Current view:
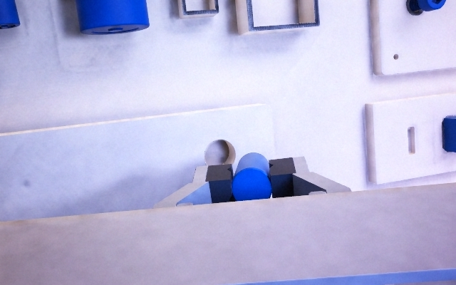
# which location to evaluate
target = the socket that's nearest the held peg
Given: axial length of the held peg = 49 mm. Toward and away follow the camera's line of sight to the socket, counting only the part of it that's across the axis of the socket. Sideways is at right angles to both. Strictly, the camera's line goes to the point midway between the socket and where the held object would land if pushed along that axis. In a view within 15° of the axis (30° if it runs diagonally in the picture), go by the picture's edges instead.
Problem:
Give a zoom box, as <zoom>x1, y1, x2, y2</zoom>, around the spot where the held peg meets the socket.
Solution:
<zoom>180, 75, 390, 285</zoom>
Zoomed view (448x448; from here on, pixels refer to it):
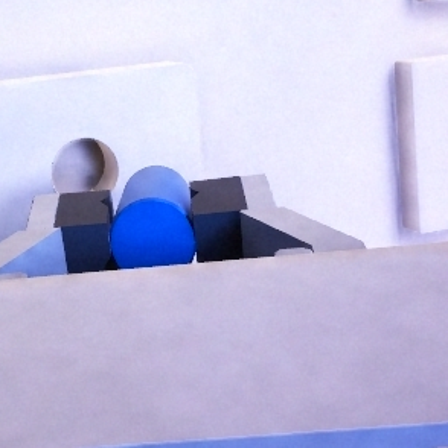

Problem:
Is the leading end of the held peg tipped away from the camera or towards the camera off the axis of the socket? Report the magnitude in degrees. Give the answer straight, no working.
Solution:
17° away

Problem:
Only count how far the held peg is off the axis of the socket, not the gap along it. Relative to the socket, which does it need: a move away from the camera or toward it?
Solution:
toward

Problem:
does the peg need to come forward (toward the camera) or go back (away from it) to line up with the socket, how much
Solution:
forward, 10.8 mm
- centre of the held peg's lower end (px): (156, 199)
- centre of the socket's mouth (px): (85, 172)
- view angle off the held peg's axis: 9°
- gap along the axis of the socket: 24.6 mm
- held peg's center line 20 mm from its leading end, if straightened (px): (186, 216)
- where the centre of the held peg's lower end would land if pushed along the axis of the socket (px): (127, 181)
